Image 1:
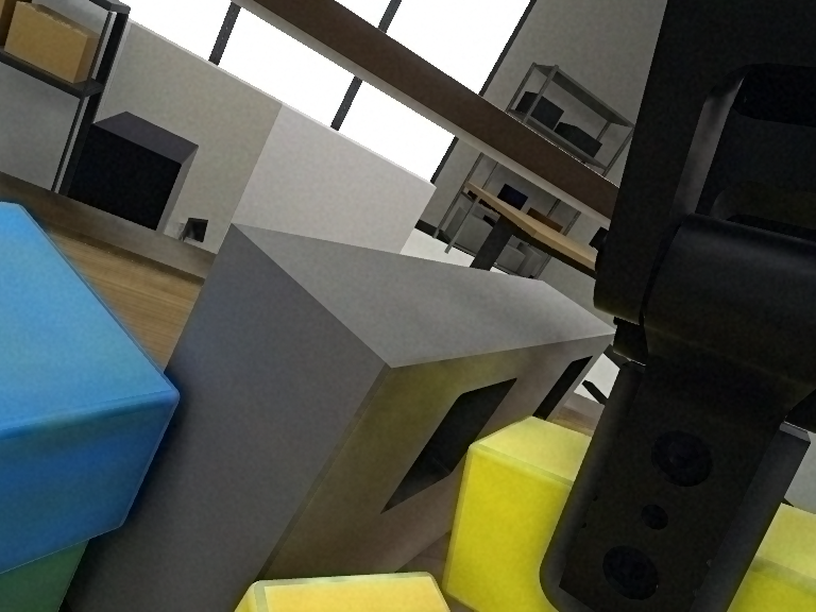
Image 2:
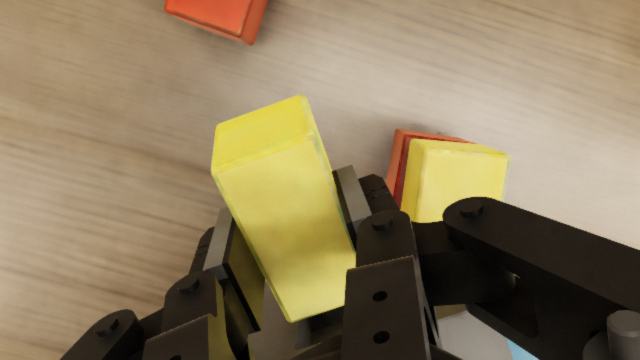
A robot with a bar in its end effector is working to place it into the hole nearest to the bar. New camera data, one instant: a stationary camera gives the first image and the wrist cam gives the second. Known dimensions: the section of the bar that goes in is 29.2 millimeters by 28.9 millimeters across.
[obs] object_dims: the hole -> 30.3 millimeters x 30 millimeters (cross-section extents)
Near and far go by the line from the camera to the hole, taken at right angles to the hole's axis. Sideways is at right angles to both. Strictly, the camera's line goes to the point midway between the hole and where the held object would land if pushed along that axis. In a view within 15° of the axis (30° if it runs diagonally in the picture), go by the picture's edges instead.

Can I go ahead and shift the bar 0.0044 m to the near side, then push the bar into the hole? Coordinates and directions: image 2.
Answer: No. Tilt the bar's back end 22 degrees to the far side, pivoting on its leading end. Twist it 2 degrees clockwise, as seen from its back end. Then make that move, and slide it straight in.

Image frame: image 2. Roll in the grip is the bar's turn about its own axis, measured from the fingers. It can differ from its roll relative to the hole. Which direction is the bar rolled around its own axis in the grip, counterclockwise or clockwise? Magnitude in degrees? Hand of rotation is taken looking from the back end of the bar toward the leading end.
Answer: 1 degree counterclockwise

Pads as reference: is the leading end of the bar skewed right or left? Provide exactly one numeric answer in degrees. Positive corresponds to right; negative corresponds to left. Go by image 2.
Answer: 0
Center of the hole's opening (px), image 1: (454, 440)
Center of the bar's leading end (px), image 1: (486, 493)
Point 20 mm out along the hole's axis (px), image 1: (531, 511)
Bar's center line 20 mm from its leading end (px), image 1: (584, 537)
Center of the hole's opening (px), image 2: (339, 314)
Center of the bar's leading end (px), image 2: (325, 280)
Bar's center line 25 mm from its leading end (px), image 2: (302, 226)
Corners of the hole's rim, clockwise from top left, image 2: (301, 308), (378, 282), (386, 320), (294, 351)
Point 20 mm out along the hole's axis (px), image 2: (318, 261)
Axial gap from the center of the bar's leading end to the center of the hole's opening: 0.0112 m
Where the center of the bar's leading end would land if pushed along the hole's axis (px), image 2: (336, 309)
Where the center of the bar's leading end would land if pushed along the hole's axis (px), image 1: (446, 454)

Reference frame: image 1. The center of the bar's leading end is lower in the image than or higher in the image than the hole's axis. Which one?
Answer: Lower

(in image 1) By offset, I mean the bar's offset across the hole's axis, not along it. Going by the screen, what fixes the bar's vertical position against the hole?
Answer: Bring it higher
